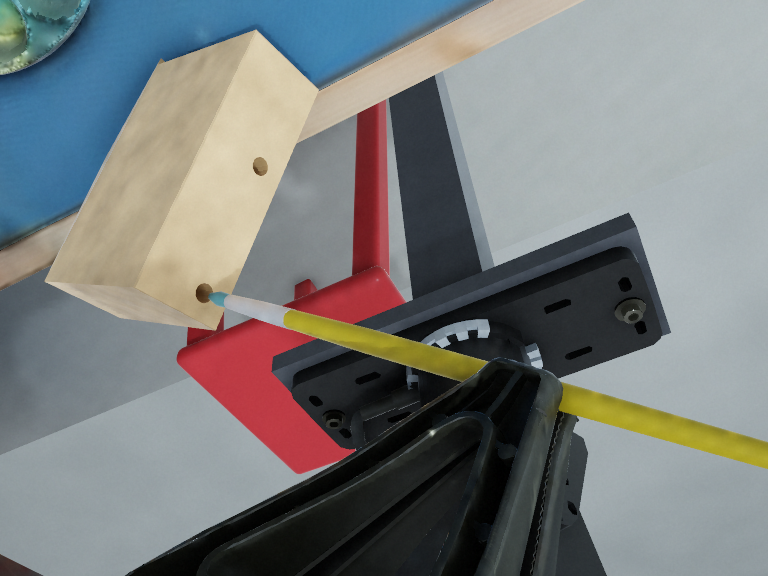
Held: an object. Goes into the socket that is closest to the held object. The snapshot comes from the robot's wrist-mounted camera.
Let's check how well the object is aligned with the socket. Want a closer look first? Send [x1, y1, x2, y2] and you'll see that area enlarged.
[160, 240, 270, 350]
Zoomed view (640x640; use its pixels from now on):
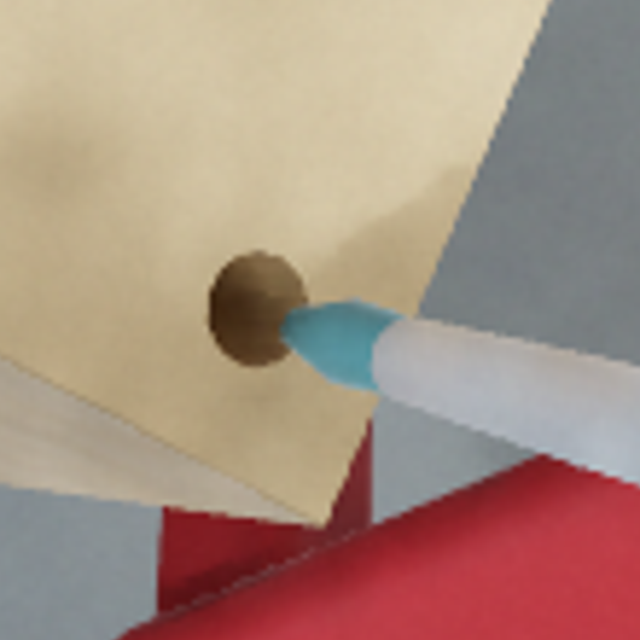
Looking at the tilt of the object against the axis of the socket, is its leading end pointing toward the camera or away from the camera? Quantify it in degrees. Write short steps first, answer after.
If it were straight, the object would be seen about 34° from end-on
It's seen about 29° from end-on
Its rear end leans 34 - 29 = 5° toward the camera, so its leading end points away from the camera
Answer: Away, 5 degrees
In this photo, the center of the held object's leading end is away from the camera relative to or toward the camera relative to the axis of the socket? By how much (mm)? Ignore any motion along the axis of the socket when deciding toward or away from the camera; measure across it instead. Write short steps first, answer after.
Leading end at (296, 327), socket at (257, 309)
Gap along the axis ≈ 1.6 mm
Pushed straight in, it lands at (279, 326)
Its miss has a component of 22.6 px away from the camera
Scale that way ≈ 16.32 px/mm
Offset = 22.6 / 16.32 = 1.4 mm
Answer: Away, 1.4 mm
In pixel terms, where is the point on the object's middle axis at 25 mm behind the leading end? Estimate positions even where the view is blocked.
(543, 397)
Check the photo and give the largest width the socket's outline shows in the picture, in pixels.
116 px
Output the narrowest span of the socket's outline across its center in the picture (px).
100 px
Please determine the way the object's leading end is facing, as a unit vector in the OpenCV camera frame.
[-0.66, -0.13, 0.74]
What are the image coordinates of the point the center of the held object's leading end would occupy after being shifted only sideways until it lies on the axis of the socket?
(274, 310)
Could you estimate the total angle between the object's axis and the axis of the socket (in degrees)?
8 degrees
